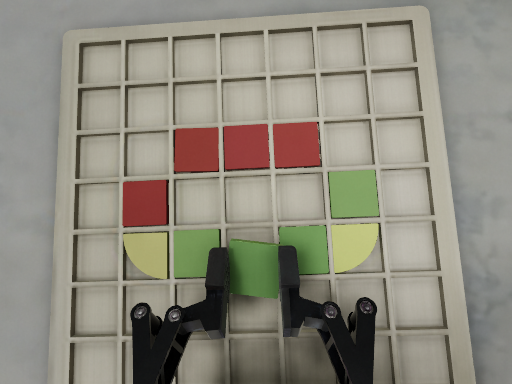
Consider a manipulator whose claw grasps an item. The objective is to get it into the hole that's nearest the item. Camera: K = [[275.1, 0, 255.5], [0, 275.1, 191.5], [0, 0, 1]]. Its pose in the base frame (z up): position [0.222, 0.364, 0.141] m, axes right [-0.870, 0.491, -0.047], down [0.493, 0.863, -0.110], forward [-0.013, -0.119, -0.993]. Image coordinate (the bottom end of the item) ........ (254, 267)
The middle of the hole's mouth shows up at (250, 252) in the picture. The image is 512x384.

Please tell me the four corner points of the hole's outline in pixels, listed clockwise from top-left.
(225, 228), (273, 226), (275, 276), (226, 277)
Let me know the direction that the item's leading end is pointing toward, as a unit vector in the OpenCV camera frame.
[0.03, -0.09, 1.00]
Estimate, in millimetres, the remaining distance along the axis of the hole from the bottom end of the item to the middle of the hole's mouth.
Can't tell exactly when looking along the axis: probably 6 to 22 mm. A look from the side would settle it.
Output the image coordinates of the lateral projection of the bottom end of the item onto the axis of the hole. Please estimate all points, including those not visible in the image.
(247, 256)
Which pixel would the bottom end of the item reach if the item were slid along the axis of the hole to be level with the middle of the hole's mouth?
(255, 261)
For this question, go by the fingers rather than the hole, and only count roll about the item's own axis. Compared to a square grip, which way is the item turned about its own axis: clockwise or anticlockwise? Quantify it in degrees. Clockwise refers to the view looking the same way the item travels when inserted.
Clockwise, 9°
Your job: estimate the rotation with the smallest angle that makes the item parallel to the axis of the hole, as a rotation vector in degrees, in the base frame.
[10, -5, 0]
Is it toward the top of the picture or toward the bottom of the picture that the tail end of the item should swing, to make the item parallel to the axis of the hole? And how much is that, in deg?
Can't tell exactly from this view: somewhere between 32° up and 2° down. I'd look again from closer, or from another side.
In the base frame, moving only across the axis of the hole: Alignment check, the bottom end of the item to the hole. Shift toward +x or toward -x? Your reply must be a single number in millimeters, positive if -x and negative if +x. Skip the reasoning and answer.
0
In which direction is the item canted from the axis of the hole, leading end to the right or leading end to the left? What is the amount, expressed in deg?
Unclear from this view: probably between 12° left and 23° right. A closer look or another angle would help.
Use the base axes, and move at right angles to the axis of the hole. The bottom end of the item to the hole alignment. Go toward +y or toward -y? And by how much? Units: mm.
-y, 6 mm
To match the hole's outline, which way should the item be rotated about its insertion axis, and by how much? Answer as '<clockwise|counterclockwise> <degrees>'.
counterclockwise 9
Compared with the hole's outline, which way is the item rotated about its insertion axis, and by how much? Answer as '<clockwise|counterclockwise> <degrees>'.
clockwise 9
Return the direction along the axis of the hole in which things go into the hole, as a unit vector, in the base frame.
[0.00, 0.00, -1.00]
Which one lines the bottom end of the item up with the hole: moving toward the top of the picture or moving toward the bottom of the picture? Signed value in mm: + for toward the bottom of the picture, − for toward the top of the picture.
-5
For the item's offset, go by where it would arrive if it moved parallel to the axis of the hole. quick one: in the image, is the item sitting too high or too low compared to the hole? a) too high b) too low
b
